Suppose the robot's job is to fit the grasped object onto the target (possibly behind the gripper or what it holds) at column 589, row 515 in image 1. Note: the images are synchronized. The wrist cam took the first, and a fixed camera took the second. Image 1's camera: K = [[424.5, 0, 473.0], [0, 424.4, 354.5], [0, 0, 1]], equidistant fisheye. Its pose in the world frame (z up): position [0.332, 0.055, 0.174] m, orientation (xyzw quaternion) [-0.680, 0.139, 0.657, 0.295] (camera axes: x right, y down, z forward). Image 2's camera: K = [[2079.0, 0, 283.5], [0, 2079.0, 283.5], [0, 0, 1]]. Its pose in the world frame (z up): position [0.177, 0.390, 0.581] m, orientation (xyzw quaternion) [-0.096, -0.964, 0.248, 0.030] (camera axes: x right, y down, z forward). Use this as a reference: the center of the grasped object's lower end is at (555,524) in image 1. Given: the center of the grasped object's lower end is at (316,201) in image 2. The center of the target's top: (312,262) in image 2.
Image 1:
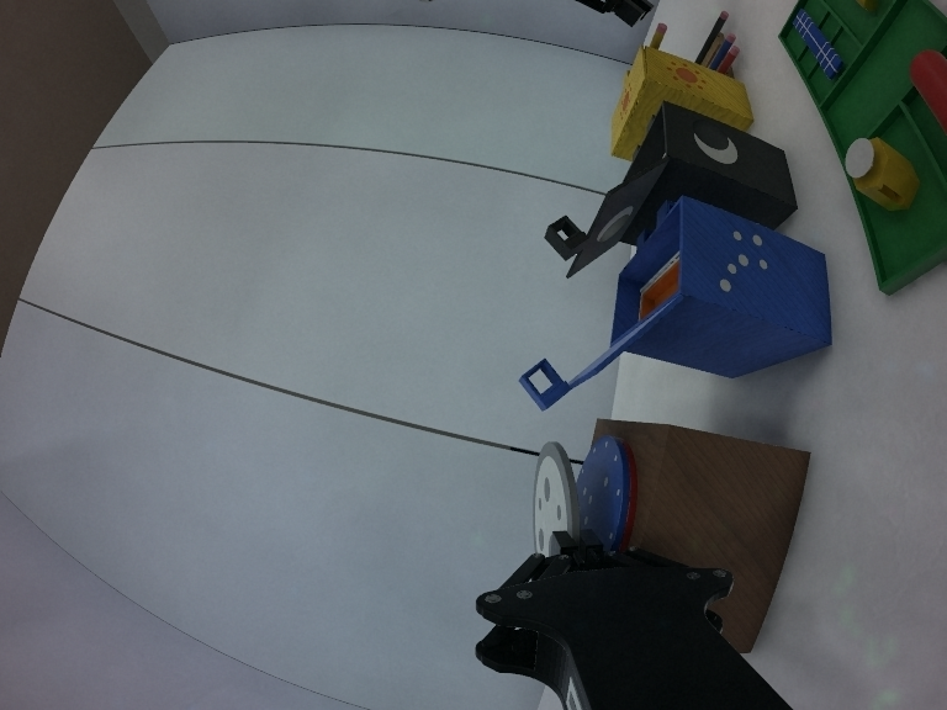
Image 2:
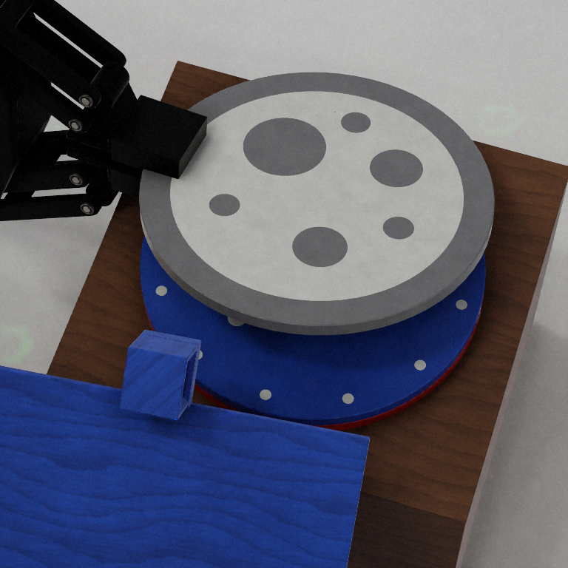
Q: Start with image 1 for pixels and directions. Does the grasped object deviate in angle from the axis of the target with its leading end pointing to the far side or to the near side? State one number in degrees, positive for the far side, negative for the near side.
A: 1
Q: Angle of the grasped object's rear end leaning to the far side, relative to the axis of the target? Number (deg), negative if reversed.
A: -1
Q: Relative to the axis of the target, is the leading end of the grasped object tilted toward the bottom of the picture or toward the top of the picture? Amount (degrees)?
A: Up, 13°
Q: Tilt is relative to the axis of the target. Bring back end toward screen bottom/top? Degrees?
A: Toward screen top, 13°
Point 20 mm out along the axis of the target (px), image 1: (555,509)
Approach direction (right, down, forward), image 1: [0.97, 0.22, -0.04]
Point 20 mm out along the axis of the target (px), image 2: (314,224)
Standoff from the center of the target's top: 18.0 mm
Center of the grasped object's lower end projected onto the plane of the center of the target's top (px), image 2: (314,236)
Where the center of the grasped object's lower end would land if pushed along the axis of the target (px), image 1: (586,529)
